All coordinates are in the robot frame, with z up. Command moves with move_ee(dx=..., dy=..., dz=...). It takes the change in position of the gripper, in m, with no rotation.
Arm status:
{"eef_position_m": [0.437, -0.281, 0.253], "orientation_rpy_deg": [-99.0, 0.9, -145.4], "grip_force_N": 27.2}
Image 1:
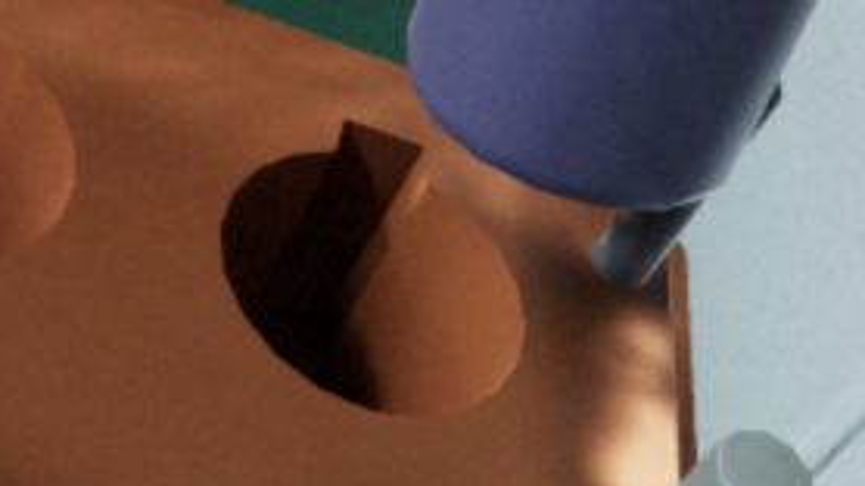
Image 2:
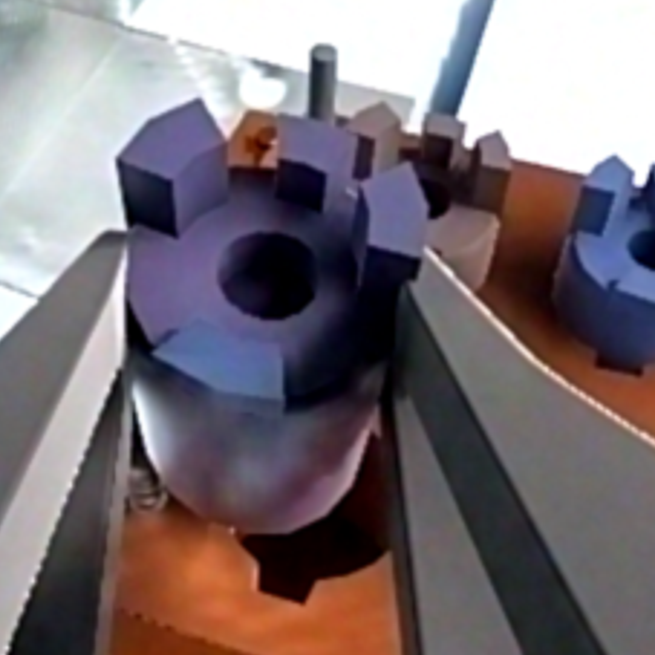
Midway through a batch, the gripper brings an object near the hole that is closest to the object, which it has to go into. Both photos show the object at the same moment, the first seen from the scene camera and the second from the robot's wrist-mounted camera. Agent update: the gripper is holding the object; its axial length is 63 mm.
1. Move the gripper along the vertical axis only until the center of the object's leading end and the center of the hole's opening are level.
move_ee(dx=0.000, dy=0.000, dz=-0.021)

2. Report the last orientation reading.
[-99.0, 0.9, -145.4]
